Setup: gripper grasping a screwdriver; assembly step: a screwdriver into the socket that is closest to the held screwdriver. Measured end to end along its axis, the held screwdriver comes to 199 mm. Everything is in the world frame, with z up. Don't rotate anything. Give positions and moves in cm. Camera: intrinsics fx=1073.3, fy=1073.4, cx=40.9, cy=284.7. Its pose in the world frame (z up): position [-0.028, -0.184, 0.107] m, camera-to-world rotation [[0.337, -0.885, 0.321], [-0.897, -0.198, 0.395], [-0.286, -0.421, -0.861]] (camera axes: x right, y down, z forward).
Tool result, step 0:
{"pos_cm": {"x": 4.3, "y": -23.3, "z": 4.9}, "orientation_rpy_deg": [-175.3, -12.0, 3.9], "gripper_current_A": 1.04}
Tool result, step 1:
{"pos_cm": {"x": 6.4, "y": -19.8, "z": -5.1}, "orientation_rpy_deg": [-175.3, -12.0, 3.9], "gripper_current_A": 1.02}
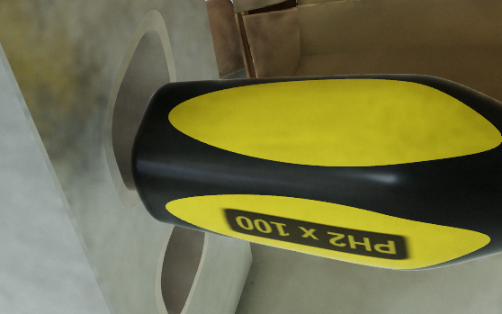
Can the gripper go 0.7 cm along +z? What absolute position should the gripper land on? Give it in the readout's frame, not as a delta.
{"x": 6.4, "y": -19.8, "z": -4.4}
